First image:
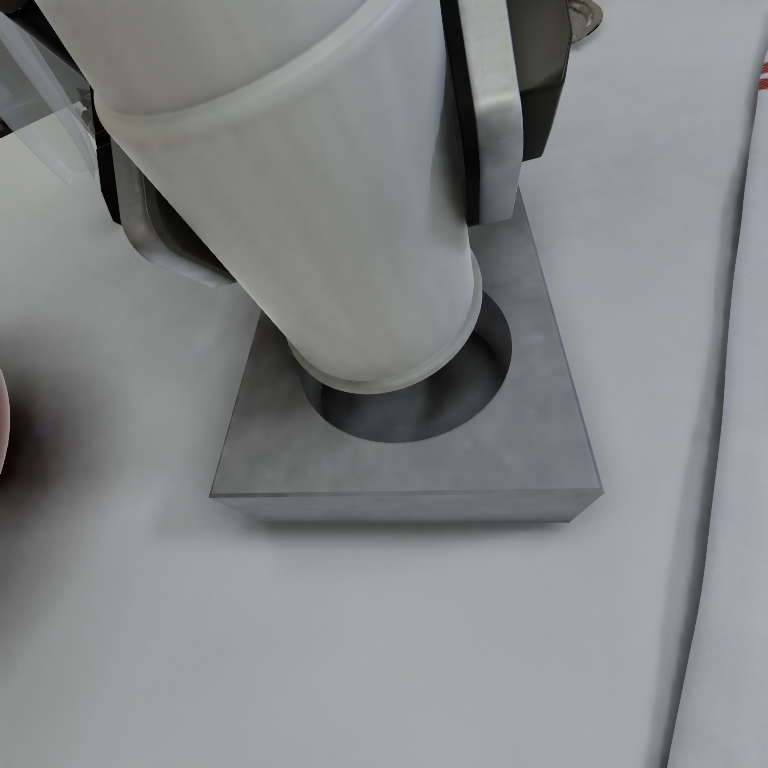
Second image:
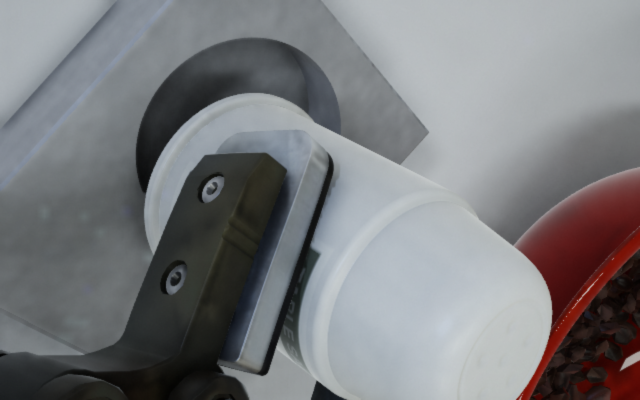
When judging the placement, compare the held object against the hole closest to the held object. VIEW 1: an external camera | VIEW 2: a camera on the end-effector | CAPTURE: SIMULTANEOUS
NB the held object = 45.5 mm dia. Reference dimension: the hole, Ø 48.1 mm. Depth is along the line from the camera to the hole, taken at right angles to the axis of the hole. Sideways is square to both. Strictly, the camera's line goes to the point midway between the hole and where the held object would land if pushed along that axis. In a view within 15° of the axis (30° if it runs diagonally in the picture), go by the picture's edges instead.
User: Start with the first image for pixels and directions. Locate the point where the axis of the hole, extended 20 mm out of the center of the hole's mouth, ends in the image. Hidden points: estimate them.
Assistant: (385, 275)

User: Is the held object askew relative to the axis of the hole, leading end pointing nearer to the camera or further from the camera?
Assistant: further

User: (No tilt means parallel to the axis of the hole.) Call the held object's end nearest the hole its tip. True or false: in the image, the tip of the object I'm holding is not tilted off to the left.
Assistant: True

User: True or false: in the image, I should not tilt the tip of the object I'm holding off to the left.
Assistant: False

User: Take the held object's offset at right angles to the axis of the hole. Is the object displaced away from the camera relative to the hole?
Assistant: Yes

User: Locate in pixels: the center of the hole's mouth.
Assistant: (400, 343)

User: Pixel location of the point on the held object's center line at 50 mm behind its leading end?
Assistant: (250, 35)

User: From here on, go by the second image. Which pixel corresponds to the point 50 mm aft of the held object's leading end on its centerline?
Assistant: (400, 296)

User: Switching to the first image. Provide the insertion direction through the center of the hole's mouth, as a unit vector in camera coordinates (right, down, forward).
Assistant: [0.17, 0.52, 0.83]

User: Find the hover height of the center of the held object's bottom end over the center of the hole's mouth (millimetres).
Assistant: 5 mm

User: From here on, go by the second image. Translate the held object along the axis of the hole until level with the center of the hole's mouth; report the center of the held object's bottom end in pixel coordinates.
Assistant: (232, 185)

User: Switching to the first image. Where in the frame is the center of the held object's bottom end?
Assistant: (379, 301)

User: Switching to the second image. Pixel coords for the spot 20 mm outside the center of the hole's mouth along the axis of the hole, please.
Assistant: (283, 182)

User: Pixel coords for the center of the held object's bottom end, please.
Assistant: (240, 195)

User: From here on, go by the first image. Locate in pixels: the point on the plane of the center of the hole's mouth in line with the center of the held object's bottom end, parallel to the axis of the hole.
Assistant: (383, 317)

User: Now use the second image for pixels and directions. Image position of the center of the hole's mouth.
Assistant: (245, 147)
